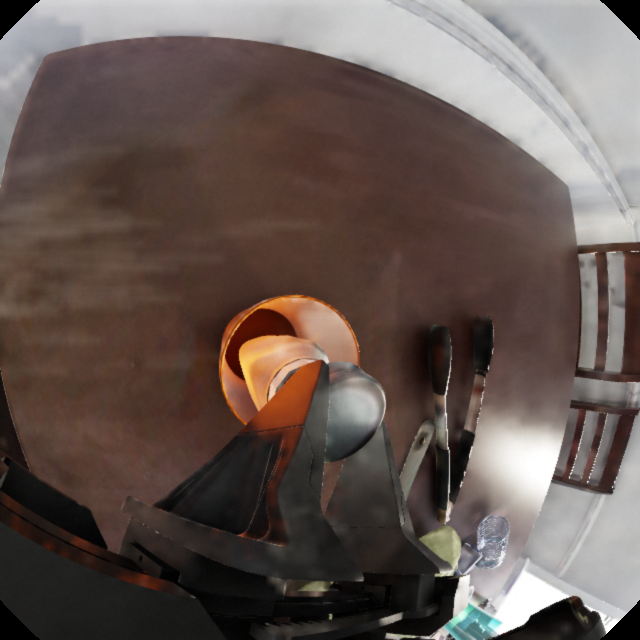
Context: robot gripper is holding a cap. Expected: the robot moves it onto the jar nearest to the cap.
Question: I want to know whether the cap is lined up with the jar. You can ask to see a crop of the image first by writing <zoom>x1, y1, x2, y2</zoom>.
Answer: <zoom>240, 320, 410, 490</zoom>
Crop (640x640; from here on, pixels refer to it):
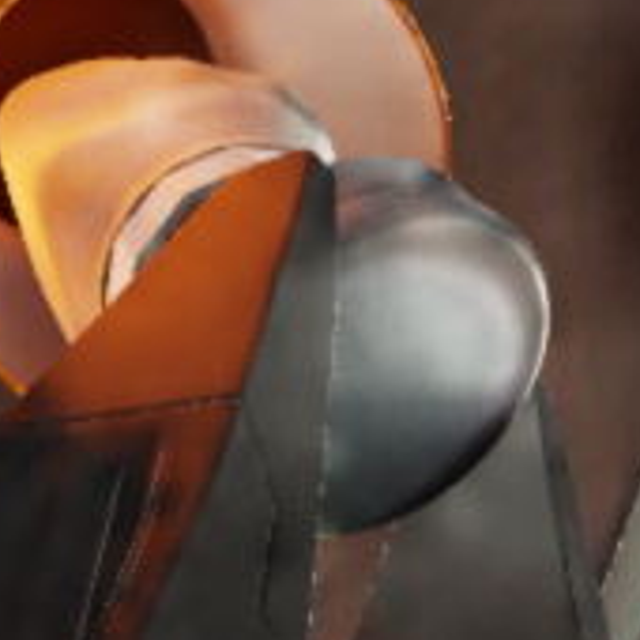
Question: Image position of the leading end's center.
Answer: (334, 327)
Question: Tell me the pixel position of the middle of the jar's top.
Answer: (269, 307)
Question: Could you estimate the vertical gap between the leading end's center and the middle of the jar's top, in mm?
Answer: 10.4 mm
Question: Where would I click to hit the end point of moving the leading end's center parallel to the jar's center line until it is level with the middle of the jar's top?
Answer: (297, 298)
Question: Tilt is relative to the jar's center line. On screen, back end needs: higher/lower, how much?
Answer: Higher, 12°
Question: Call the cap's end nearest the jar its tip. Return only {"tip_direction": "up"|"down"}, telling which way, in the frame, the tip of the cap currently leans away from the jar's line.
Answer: {"tip_direction": "up"}
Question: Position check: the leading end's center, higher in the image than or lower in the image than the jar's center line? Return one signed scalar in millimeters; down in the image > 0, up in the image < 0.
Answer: -0.6
